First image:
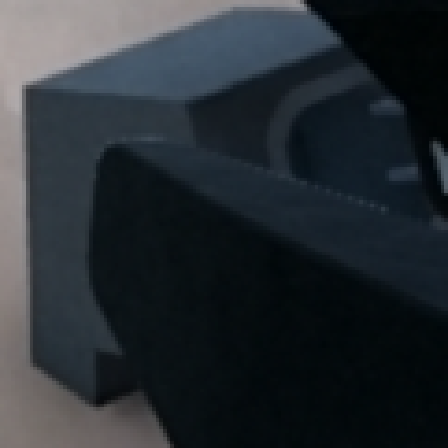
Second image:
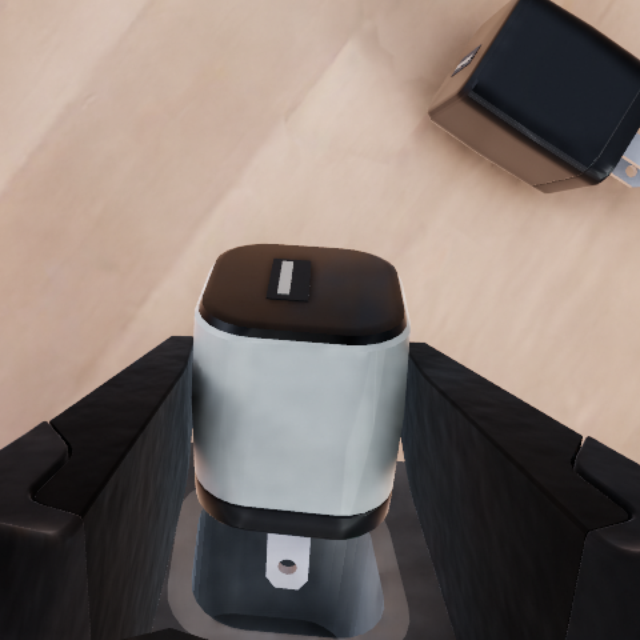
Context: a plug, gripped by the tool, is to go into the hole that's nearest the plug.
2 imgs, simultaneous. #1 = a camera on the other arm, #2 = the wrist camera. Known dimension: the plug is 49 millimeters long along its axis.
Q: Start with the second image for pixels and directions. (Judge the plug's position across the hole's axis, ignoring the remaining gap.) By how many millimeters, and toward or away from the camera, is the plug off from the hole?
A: 7.4 mm toward the camera.

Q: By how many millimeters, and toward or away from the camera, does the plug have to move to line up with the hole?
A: 7.4 mm away from the camera.

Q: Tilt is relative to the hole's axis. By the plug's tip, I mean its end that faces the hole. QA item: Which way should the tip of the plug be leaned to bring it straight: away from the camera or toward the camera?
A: The tip should be leaned 5° toward the camera.

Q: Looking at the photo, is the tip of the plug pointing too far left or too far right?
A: It's pointing too far right.
